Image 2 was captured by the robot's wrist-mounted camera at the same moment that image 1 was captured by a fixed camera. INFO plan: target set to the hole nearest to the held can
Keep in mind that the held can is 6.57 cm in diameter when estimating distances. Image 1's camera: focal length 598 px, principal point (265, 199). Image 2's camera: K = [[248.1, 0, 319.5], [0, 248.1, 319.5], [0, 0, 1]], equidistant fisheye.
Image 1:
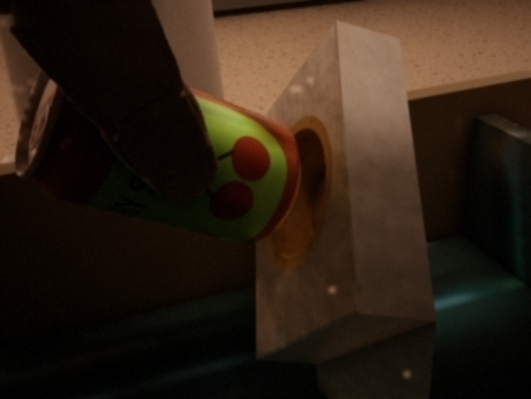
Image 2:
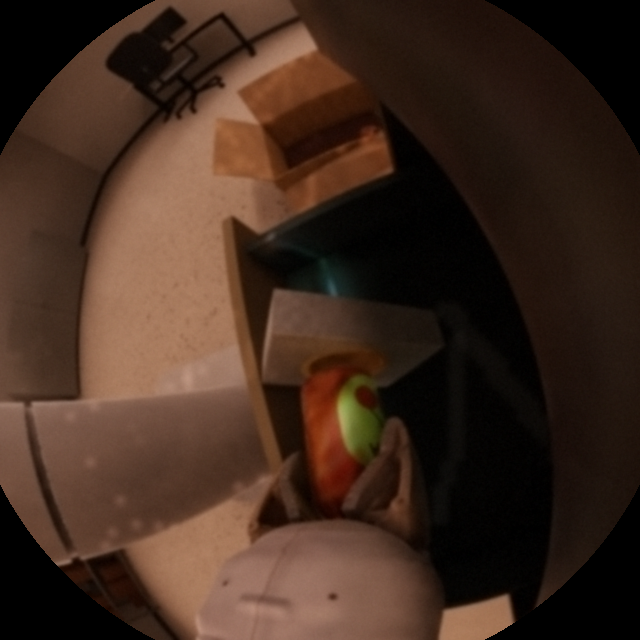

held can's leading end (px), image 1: (272, 186)
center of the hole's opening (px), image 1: (294, 192)
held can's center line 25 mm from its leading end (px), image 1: (232, 174)
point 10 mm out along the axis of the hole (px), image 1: (277, 189)
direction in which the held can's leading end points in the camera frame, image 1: [0.81, 0.24, 0.54]
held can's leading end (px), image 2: (336, 380)
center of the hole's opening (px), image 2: (345, 367)
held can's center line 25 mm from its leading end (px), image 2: (341, 404)
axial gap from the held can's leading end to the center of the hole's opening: 8.5 mm
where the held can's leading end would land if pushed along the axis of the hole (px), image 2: (335, 371)
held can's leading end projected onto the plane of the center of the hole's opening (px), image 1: (287, 189)
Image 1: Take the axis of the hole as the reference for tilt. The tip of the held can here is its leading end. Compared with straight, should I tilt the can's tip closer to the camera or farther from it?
Closer to the camera.
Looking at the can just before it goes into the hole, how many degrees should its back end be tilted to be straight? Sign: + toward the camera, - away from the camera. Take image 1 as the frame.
-12.2°
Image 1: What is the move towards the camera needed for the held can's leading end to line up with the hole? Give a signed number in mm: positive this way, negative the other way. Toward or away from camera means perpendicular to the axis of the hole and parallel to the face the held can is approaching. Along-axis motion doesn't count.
11.2
